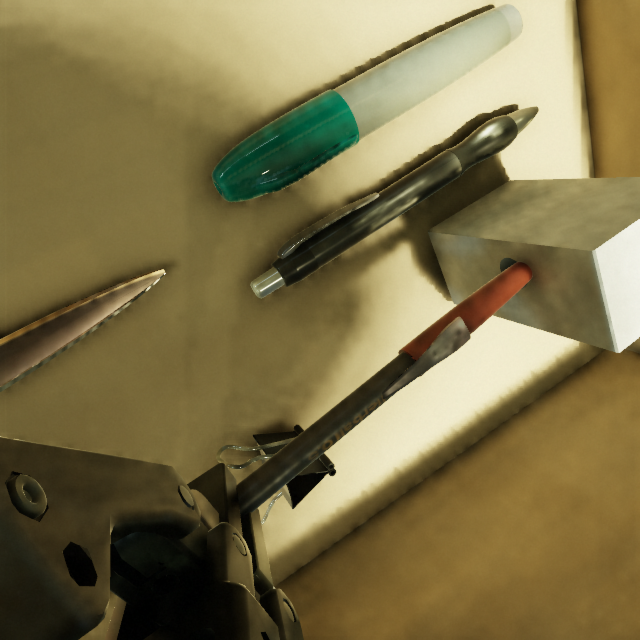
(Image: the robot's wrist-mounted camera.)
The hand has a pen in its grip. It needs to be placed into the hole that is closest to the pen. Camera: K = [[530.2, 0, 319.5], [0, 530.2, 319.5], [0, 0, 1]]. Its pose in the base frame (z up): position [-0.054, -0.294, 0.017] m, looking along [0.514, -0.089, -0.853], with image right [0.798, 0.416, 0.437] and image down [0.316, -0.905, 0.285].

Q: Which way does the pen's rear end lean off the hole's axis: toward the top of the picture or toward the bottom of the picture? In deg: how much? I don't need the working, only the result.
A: Down, 4°
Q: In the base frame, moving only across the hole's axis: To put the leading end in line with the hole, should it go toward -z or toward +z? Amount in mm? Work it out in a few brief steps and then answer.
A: Move toward the bottom of the picture ≈ -1.2 mm, along [0.63, -0.50, 0.59]
Move away from the viewer ≈ 7.5 mm, along [0.46, -0.37, -0.81]
z: -1.2 × 0.59 + 7.5 × -0.81 = -6.8 mm
So: -z, 6.8 mm
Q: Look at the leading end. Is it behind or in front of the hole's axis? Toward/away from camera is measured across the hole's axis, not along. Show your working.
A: Leading end at (524, 270), hole at (513, 273)
Gap along the axis ≈ 0.8 mm
Pushed straight in, it lands at (525, 269)
Its miss has a component of 12.6 px toward the viewer
Scale that way ≈ 1.68 px/mm
Offset = 12.6 / 1.68 = 7.5 mm
So: In front
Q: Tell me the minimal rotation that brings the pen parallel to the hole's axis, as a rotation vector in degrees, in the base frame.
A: [3, -3, -2]
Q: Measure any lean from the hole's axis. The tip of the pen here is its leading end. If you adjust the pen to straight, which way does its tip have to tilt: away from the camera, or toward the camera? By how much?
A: Toward the camera, 2 degrees
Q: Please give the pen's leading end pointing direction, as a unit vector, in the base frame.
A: [0.59, 0.81, -0.07]
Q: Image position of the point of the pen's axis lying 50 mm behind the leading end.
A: (422, 353)
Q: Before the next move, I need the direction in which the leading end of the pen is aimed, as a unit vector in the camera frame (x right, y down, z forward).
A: [0.77, -0.57, 0.29]
